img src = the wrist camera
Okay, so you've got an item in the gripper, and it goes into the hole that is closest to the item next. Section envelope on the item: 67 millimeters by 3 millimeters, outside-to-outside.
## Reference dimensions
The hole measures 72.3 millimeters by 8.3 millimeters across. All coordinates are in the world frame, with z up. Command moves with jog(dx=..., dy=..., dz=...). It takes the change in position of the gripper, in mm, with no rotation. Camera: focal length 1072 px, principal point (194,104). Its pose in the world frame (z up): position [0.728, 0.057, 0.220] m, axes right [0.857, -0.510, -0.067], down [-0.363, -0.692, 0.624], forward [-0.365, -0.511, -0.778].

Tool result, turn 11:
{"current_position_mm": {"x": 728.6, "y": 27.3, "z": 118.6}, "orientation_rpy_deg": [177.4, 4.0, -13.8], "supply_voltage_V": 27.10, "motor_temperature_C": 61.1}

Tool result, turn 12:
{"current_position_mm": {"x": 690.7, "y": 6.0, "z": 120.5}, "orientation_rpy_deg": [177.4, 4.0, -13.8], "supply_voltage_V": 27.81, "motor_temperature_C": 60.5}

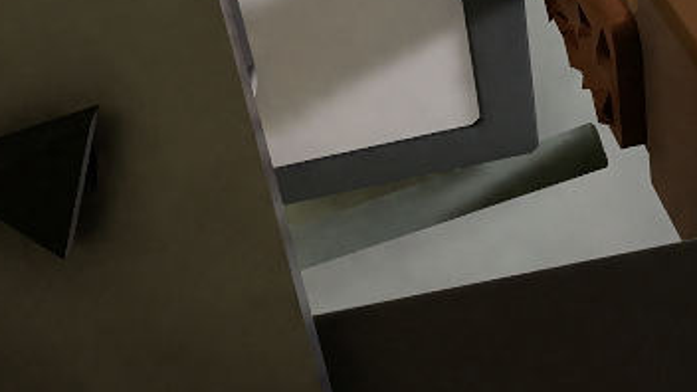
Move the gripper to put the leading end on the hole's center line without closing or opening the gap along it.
jog(dx=3.4, dy=0.0, dz=0.8)
